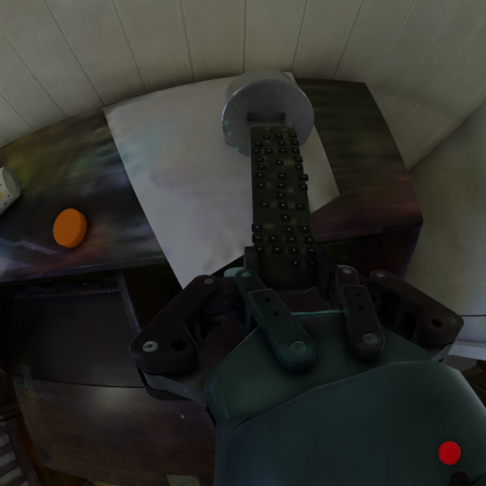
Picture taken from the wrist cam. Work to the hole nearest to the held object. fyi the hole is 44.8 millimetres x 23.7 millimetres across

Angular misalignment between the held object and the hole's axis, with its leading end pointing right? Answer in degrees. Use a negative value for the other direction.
7.6
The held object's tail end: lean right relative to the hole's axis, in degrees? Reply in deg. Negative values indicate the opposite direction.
-7.6
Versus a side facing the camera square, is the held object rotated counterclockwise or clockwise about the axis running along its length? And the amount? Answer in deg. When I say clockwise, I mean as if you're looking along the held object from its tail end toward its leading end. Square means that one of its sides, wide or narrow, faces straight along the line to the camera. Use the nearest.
clockwise, 9.9°
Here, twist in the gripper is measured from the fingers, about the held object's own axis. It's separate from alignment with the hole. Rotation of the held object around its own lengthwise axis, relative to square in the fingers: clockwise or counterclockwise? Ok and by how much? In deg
counterclockwise, 1.1°
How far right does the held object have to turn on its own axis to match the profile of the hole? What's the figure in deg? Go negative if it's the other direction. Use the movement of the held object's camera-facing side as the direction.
0.7
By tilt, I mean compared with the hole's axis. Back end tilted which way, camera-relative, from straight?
Away from the camera.
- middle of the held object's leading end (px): (271, 132)
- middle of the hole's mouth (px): (269, 122)
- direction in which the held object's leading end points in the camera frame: [-0.01, -0.92, 0.38]
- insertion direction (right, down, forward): [-0.06, -0.79, 0.61]
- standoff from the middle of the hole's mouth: 22 mm
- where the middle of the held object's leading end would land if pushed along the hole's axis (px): (268, 123)
